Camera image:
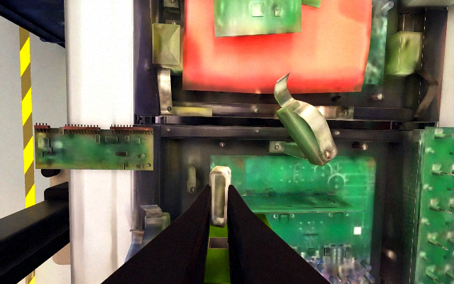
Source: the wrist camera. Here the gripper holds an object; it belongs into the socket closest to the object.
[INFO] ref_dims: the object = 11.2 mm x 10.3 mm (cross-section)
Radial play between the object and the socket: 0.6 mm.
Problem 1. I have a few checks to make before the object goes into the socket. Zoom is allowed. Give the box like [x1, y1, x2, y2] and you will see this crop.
[160, 134, 310, 284]
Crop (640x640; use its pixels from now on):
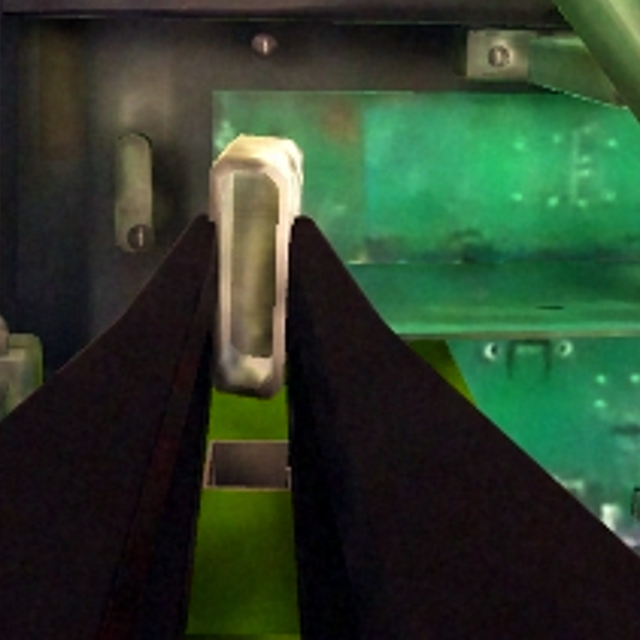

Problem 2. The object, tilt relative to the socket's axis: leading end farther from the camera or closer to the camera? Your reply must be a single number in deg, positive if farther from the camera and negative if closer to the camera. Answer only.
9

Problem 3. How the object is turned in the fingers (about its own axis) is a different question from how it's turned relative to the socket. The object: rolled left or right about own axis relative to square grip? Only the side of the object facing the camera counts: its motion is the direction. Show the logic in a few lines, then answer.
Across its leading end, its midline runs from [217, 369] to [286, 379]
Square in the fingers, that would run from [216, 374] to [286, 375]
So it's rolled about 13° left
Answer: Left

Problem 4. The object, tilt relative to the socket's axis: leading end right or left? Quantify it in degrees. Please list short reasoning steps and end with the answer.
Leading end at [251, 374]
30 mm back along its center line: [257, 185]
If it were straight, that would be at [255, 175]
The difference has a component of 2.1 px right
At about 6.95 px/mm, that's 2.1 / 6.95 = 0.3 mm
Its tail end leans asin(0.3 / 30) = 1° that way, so its leading end points left
Answer: Left, 1 degree

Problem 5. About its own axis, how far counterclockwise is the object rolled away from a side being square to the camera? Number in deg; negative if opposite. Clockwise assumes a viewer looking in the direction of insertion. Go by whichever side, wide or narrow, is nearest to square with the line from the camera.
-12

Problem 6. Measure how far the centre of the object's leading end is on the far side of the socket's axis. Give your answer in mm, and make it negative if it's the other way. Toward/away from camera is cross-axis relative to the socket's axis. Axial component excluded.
-4.2

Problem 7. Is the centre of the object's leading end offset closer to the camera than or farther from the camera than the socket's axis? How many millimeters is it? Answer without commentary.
Closer, 4.2 mm

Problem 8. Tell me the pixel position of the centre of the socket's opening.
[250, 463]

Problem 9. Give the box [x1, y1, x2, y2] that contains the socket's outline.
[207, 441, 291, 487]

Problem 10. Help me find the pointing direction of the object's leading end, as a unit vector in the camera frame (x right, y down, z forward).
[-0.04, 0.98, 0.20]

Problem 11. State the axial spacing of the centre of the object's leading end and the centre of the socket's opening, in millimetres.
16.3 mm

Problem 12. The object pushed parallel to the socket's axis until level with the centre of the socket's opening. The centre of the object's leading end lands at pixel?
[249, 480]
